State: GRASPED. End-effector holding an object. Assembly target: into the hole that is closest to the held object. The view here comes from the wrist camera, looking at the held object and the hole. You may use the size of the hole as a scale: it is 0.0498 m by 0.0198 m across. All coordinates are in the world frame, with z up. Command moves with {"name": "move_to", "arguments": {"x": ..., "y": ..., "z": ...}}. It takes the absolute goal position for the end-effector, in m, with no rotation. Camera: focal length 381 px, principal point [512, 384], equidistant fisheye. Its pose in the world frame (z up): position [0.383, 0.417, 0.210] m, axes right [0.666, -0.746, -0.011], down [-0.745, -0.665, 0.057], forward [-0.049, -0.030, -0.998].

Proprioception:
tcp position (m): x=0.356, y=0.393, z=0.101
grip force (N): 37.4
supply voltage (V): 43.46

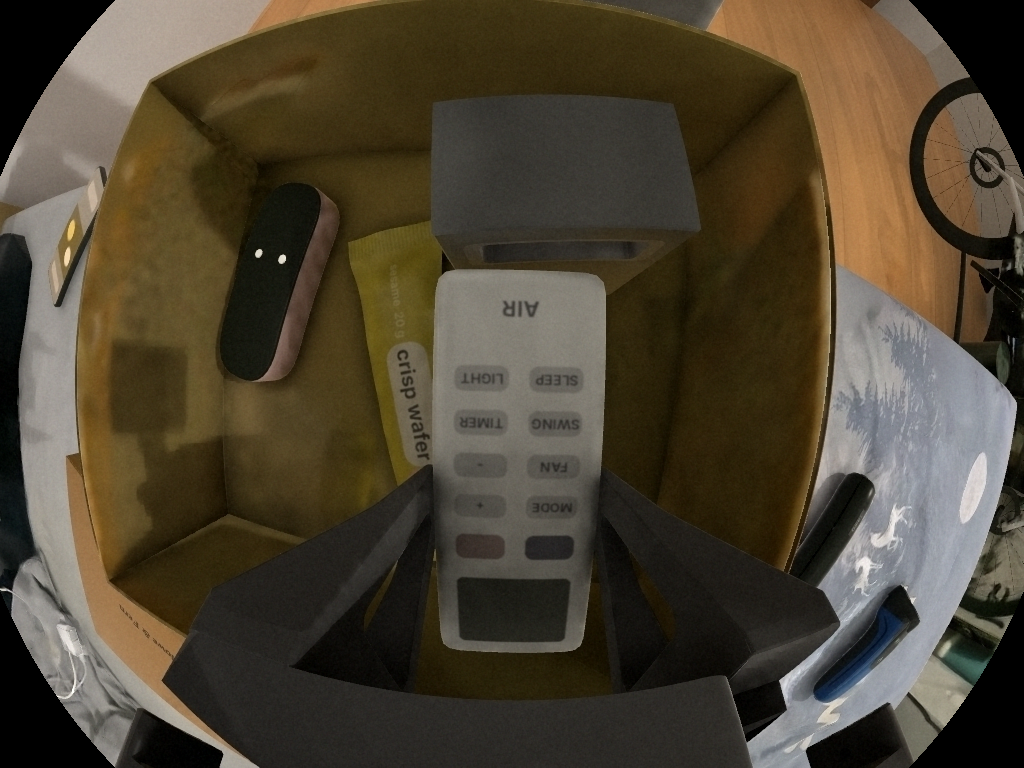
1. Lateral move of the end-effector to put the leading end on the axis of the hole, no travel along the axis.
{"name": "move_to", "arguments": {"x": 0.365, "y": 0.383, "z": 0.098}}
